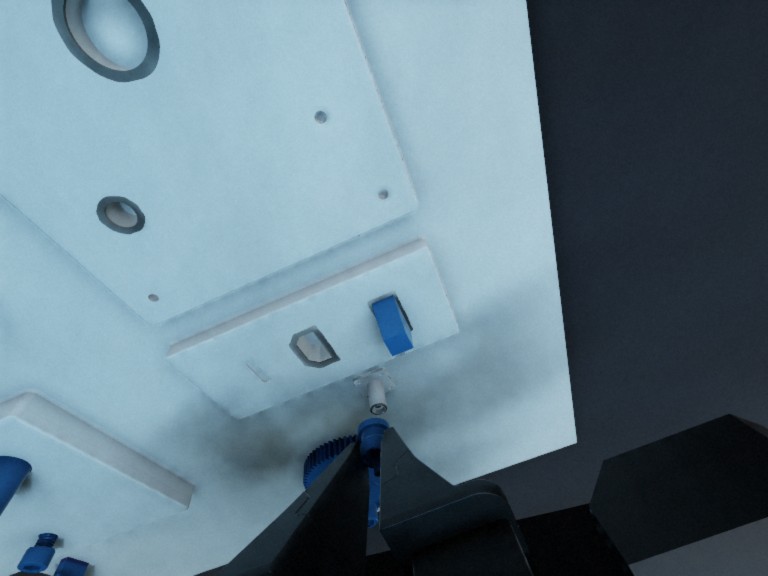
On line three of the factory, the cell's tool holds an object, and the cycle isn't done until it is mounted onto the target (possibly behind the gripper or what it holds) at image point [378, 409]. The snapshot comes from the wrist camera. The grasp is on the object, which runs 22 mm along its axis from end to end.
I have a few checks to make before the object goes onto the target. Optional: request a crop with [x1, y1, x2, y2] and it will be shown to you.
[290, 370, 440, 520]
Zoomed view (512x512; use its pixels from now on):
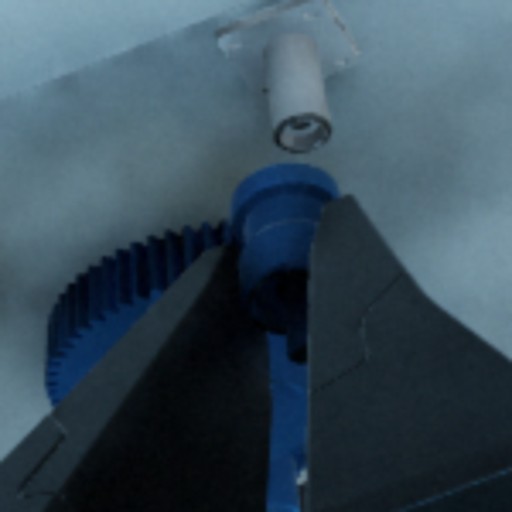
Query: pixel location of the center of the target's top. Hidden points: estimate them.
(303, 135)
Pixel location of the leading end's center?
(285, 199)
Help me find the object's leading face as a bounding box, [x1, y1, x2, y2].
[229, 159, 339, 238]
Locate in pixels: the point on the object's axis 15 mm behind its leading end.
(297, 299)
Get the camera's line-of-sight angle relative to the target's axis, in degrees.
54.7
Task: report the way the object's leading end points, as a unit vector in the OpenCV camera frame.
[-0.12, -0.46, 0.88]
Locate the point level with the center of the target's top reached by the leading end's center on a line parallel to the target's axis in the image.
(274, 124)
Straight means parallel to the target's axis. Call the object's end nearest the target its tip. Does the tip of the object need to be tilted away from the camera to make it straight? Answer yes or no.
no
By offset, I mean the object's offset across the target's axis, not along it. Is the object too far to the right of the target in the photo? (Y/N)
N
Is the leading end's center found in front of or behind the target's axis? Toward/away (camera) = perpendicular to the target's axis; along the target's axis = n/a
in front
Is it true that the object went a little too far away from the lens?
No
